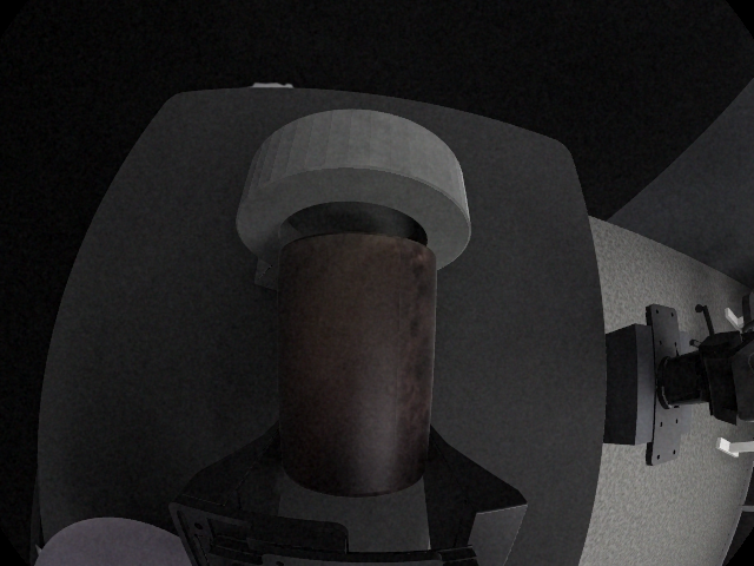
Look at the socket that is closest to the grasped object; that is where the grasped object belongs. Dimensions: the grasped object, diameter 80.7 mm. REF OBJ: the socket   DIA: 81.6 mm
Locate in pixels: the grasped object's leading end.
(357, 260)
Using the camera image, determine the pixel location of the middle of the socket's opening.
(352, 244)
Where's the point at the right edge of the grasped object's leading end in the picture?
(434, 263)
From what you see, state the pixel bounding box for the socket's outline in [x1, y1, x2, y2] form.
[278, 201, 427, 272]
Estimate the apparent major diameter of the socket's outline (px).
149
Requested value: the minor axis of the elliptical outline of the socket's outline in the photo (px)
71
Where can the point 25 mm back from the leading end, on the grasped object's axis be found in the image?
(356, 308)
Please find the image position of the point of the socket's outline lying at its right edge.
(425, 248)
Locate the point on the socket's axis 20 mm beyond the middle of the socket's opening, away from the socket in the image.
(350, 278)
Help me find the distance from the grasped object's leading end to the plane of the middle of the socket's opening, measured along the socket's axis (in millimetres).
12.1
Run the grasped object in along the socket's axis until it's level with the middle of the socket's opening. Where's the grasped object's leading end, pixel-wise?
(358, 239)
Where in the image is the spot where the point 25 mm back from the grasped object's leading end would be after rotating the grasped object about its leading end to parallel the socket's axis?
(355, 307)
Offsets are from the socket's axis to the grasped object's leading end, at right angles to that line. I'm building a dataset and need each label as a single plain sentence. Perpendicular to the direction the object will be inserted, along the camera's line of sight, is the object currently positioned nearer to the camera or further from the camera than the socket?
It is positioned nearer to the camera.
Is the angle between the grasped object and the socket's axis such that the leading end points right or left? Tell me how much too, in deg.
0.6° left
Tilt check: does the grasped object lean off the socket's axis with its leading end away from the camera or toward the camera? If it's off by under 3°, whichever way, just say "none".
Toward
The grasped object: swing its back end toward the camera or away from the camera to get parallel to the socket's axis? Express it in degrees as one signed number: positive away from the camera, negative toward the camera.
-7.5
